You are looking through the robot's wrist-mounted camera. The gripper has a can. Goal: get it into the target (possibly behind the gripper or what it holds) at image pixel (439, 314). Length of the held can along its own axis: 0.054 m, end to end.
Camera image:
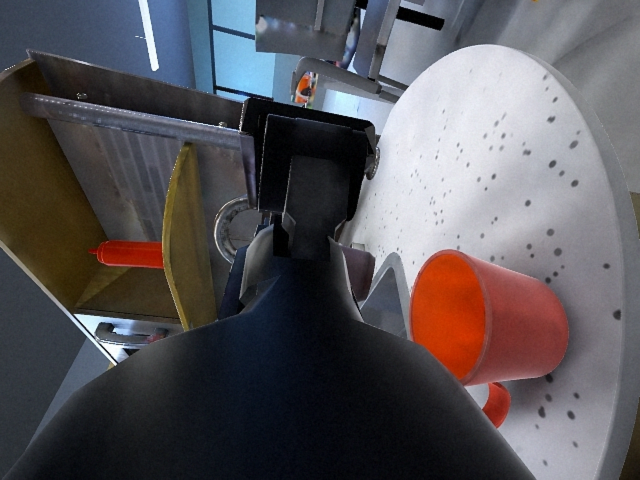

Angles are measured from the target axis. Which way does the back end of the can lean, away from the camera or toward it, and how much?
Away from the camera, 14.2 degrees.

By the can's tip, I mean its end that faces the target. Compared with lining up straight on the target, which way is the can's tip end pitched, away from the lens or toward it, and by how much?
Toward the lens, 14.2°

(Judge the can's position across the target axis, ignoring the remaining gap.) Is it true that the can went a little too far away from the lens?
Yes

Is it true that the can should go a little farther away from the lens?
No

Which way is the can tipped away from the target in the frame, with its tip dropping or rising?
dropping

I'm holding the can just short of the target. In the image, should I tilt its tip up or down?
Up

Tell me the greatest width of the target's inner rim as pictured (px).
128 px

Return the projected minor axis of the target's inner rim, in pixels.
74 px

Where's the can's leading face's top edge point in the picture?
(375, 256)

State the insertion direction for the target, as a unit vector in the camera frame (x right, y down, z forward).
[0.98, 0.15, 0.15]

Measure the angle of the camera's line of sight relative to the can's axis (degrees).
84.8 deg

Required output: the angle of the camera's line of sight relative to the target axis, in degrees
57.4 deg

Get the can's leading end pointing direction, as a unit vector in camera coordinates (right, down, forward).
[0.97, 0.23, -0.11]

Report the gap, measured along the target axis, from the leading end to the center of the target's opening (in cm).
2.3 cm

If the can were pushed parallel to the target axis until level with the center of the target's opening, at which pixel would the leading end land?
(409, 284)

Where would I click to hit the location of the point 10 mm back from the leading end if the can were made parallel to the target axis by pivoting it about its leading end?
(352, 276)
